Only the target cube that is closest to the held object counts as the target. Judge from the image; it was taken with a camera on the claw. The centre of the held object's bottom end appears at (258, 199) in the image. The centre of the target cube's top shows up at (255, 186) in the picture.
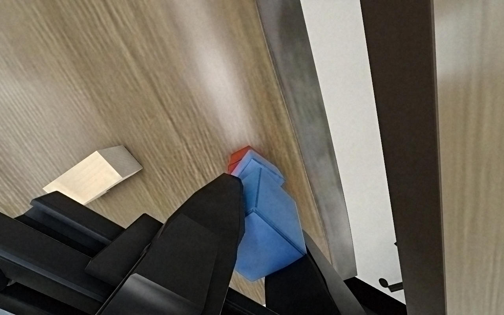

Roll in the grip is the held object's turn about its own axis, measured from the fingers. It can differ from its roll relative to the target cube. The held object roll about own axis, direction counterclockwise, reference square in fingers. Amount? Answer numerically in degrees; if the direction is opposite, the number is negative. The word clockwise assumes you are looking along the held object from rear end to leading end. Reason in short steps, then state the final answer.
Across its leading end, its midline runs from (239, 182) to (275, 215)
Square in the fingers, that would run from (236, 184) to (278, 213)
So it's rolled about 8° clockwise
Answer: -8

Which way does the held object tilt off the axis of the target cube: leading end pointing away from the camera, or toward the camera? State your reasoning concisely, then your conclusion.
Leading end at (258, 199)
20 mm back along its center line: (254, 230)
If it were straight, that would be at (263, 224)
The difference has a component of 4.8 px away from the camera
At about 1.99 px/mm, that's 4.8 / 1.99 = 2.4 mm
Its rear end leans asin(2.4 / 20) = 7° that way, so its leading end points toward the camera
Answer: toward

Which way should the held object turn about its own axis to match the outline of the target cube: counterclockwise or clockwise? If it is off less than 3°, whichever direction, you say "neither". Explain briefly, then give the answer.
Across its leading end, its midline runs from (239, 182) to (275, 215)
Matched to the target cube, that would run from (236, 184) to (278, 213)
So it's rolled about 9° clockwise
Answer: counterclockwise

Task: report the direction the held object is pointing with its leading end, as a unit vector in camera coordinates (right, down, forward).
[0.11, -0.39, 0.91]

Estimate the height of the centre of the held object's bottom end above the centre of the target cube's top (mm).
15.5 mm

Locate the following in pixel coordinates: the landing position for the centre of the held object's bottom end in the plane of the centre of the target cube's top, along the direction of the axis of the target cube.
(255, 187)
